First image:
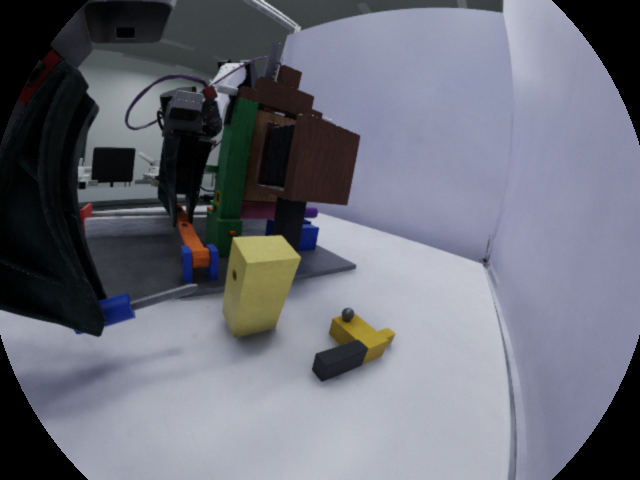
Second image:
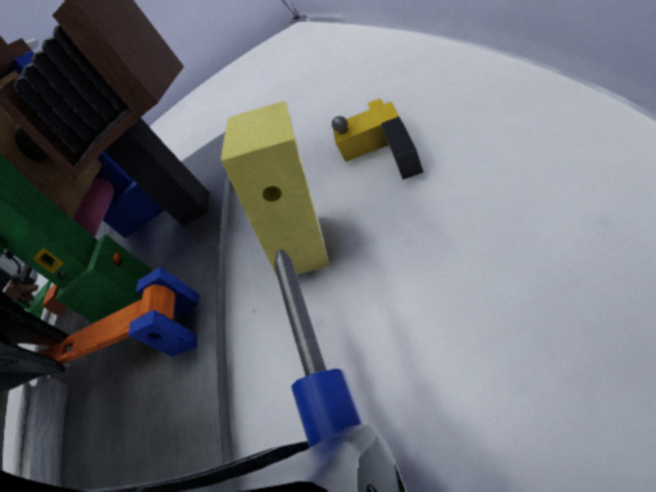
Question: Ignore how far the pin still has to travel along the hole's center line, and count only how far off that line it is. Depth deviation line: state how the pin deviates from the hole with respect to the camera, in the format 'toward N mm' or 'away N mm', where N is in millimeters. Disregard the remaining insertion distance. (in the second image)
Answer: away 6.0 mm
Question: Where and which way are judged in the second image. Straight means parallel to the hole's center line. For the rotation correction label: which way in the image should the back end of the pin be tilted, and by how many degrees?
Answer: Left, 7°
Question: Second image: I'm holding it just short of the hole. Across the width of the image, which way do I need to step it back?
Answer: To the left.
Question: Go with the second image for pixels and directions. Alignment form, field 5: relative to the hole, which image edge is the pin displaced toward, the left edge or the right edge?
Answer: Right edge
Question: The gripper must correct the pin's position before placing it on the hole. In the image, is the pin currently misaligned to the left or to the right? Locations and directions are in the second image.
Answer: To the right
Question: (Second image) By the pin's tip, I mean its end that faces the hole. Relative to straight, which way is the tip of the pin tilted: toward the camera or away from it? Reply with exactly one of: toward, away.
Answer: toward
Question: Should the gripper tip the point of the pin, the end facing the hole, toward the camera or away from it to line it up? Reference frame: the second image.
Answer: Away from it
